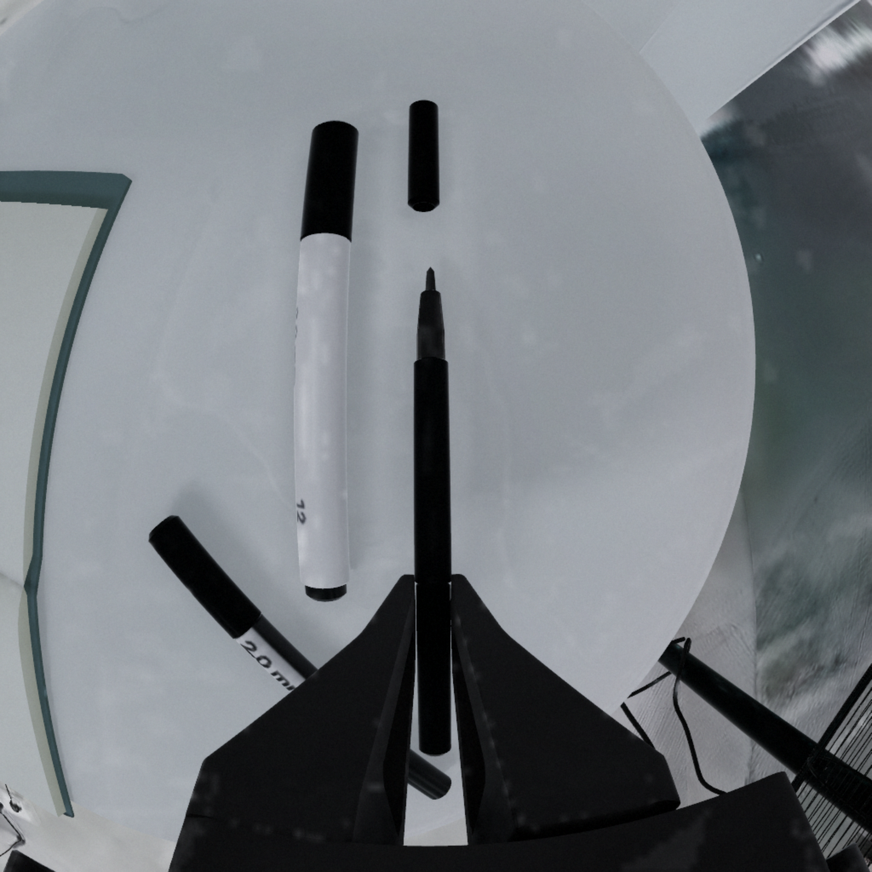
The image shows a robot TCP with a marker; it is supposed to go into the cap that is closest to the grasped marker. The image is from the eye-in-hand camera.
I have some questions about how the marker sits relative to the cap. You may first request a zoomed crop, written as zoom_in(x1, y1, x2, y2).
zoom_in(340, 150, 560, 370)
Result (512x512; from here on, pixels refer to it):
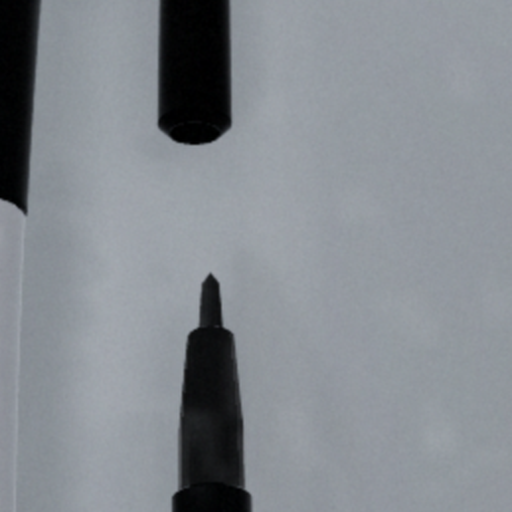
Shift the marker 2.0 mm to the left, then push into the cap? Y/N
No. Swing the marker's tail end 14° further from the camera, pivoting on its leading end. Then make that move, and push it straight in.
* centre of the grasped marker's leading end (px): [210, 272]
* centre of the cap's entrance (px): [194, 133]
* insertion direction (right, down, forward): [-0.01, -1.00, -0.04]
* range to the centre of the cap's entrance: 14.8 cm
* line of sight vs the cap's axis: 63°
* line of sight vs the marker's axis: 57°
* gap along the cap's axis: 20.8 mm
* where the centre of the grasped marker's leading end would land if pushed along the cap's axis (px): [209, 131]
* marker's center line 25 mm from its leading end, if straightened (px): [211, 459]
